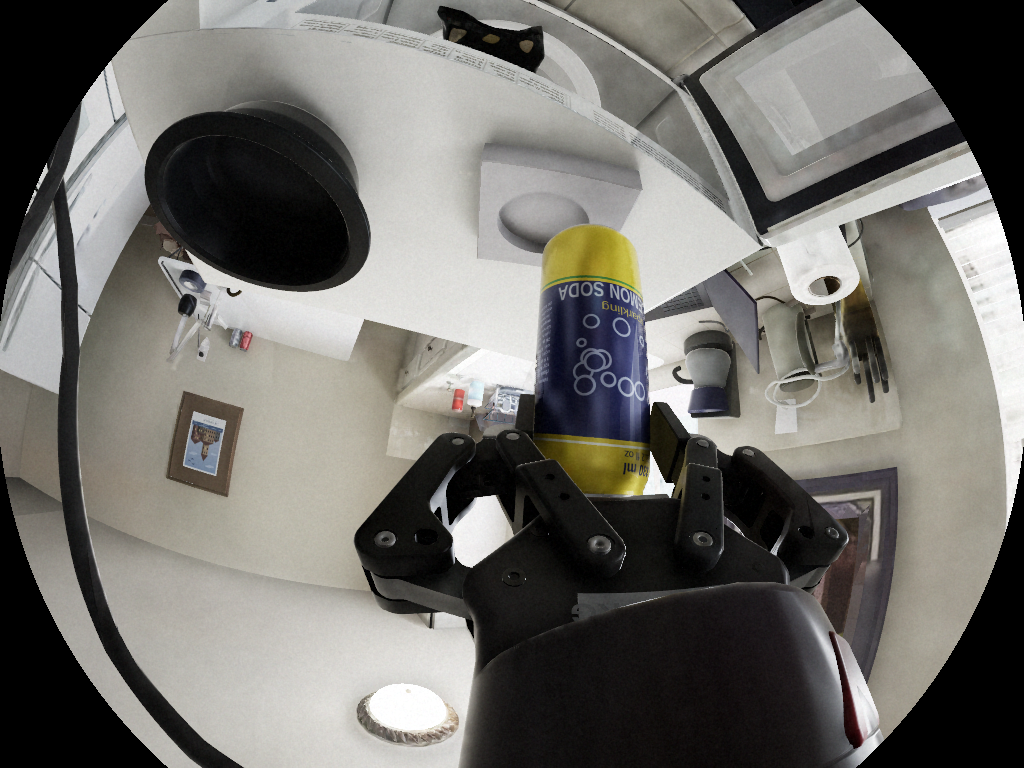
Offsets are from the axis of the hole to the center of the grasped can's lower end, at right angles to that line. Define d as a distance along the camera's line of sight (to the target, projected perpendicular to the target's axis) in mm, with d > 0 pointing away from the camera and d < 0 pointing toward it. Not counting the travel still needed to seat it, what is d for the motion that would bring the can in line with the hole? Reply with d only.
6.3
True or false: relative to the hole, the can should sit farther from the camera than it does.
True
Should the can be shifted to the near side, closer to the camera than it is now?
No
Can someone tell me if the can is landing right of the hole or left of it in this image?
It's landing right of it.
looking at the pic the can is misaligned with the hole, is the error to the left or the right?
to the right
